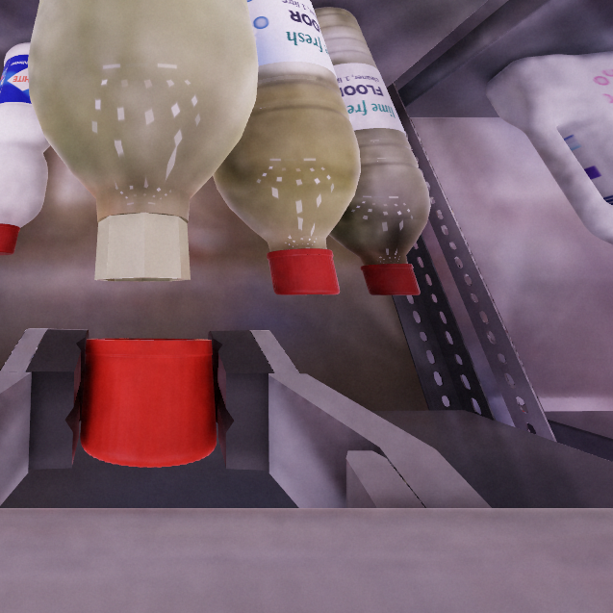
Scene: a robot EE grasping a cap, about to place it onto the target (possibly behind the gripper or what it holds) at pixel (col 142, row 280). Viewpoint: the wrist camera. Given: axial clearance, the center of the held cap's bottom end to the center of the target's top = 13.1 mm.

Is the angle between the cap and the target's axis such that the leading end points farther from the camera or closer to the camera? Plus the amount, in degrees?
farther, 4.7°
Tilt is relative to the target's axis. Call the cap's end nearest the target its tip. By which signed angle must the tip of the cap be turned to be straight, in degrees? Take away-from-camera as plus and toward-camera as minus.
-4.7°
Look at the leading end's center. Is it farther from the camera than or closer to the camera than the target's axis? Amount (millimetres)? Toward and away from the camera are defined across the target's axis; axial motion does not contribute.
Unclear from this view: probably between 18 mm closer and 5 mm farther. I'd look again from closer, or from another side.
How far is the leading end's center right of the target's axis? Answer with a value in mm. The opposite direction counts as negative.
2
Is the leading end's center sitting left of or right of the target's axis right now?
right
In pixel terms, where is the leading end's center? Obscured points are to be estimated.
(148, 339)
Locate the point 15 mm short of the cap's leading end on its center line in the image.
(148, 421)
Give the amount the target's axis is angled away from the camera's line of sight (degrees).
87.5°
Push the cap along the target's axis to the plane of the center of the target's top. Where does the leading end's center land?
(148, 279)
